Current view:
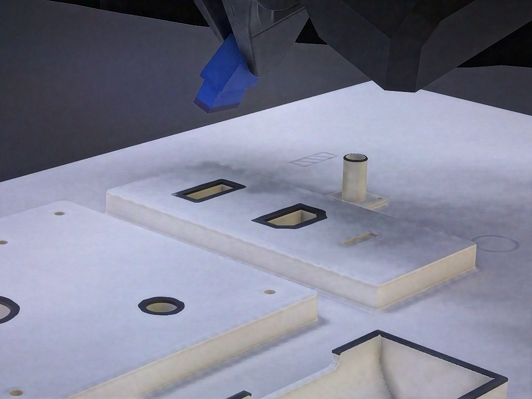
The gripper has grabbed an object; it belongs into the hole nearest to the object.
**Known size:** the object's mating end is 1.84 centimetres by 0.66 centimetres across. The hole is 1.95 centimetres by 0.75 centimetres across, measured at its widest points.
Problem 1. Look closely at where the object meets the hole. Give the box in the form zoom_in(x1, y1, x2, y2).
zoom_in(100, 0, 350, 250)
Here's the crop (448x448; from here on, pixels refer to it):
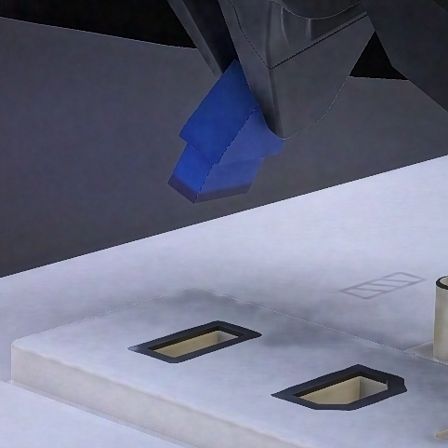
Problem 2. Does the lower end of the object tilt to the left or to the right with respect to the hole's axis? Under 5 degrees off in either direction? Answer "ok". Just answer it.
Left
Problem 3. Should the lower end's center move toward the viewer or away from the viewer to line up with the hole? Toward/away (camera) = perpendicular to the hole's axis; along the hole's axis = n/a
Toward
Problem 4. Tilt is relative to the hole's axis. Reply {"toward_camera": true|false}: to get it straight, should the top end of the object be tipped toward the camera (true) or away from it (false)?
{"toward_camera": false}
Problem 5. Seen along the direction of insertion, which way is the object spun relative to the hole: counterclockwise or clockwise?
It's spun counterclockwise.
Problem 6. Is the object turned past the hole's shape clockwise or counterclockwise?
counterclockwise
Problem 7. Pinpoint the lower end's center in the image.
[207, 188]
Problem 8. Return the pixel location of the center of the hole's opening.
[196, 341]
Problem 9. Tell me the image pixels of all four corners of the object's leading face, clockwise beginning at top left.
[167, 183], [221, 173], [247, 193], [193, 203]
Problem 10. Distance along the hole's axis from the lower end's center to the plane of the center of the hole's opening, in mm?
28 mm
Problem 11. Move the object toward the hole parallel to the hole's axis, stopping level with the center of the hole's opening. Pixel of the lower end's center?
[205, 333]
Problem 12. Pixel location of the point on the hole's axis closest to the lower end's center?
[198, 194]
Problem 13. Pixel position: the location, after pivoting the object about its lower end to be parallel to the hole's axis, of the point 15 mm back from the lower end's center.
[208, 109]
